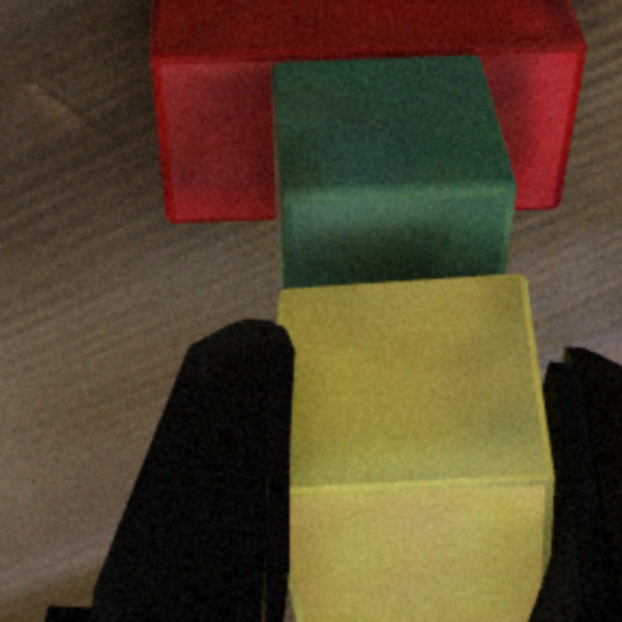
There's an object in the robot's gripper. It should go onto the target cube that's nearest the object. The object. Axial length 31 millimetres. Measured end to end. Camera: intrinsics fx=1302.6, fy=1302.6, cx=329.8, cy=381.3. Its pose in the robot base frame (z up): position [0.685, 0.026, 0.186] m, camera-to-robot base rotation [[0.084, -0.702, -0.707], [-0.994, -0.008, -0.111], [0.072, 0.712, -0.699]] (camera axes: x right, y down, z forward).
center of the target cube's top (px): [396, 281]
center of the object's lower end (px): [407, 364]
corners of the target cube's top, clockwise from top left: [280, 194], [520, 184], [497, 357], [285, 368]
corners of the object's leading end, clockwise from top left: [278, 286], [525, 270], [522, 433], [304, 445]
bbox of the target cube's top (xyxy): [280, 184, 520, 368]
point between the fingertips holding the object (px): [408, 411]
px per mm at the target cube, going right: 7.8
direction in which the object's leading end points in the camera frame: [0.01, -0.73, 0.68]
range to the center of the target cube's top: 16.8 cm
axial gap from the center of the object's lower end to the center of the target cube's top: 0.0117 m
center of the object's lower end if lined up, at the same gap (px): [406, 344]
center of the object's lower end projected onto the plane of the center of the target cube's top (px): [397, 301]

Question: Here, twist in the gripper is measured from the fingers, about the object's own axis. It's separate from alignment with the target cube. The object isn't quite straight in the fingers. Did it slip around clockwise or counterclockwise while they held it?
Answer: It slipped around counterclockwise, 10 degrees.

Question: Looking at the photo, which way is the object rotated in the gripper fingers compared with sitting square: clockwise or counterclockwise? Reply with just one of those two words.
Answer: counterclockwise

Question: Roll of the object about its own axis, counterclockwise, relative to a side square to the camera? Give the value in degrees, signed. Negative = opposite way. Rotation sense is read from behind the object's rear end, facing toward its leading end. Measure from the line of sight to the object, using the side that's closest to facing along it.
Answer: 1

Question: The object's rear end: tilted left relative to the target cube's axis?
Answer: yes

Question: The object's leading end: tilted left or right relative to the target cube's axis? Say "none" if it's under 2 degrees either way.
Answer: right

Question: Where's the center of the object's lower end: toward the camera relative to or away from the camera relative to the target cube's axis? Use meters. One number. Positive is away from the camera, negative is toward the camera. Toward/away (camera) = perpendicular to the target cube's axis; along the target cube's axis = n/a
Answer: 0.0033

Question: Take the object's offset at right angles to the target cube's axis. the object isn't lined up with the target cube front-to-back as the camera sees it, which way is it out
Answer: back, away from the camera

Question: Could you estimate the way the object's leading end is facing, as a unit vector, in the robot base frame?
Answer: [0.03, -0.08, -1.00]

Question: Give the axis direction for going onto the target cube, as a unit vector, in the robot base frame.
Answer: [0.00, 0.00, -1.00]

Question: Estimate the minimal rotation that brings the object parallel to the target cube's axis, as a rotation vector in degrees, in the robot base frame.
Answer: [4, 2, 0]

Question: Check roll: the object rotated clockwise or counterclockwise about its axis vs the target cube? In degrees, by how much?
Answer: counterclockwise, 6 degrees

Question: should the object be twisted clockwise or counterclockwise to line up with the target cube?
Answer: clockwise

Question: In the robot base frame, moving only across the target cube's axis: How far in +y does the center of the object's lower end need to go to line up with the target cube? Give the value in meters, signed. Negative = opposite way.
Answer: 0.0006

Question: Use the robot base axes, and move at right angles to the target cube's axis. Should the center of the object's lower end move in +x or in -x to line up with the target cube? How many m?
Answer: +x, 0.0033 m
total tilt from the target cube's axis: 5 degrees
